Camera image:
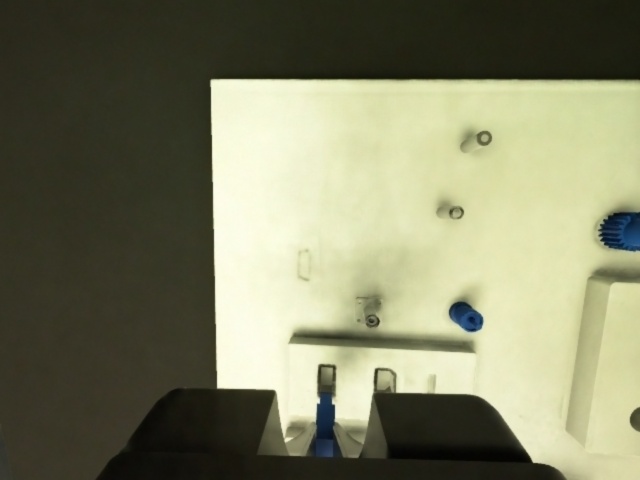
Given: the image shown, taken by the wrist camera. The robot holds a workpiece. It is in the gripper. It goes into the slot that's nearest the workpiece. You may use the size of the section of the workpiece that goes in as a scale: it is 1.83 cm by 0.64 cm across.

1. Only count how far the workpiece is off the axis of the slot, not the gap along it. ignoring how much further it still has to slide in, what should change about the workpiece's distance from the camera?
make it closer

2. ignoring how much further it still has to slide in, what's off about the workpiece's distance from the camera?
it's too far

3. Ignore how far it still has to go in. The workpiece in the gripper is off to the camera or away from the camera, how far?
Away from the camera, 2.4 mm.
